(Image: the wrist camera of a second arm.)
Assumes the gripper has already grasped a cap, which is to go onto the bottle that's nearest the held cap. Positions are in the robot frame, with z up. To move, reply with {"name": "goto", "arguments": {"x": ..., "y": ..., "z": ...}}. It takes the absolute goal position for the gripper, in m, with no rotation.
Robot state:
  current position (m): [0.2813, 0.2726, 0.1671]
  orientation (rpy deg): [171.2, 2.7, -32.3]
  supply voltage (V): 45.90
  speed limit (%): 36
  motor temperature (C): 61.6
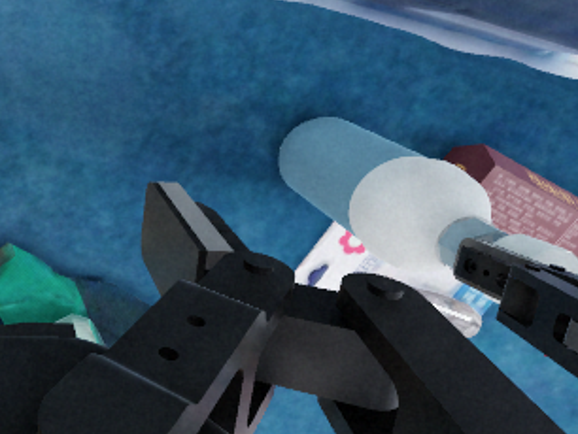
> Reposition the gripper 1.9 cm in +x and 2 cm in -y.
{"name": "goto", "arguments": {"x": 0.3003, "y": 0.2526, "z": 0.1671}}
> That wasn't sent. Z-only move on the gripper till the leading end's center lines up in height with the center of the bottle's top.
{"name": "goto", "arguments": {"x": 0.2813, "y": 0.2726, "z": 0.1567}}
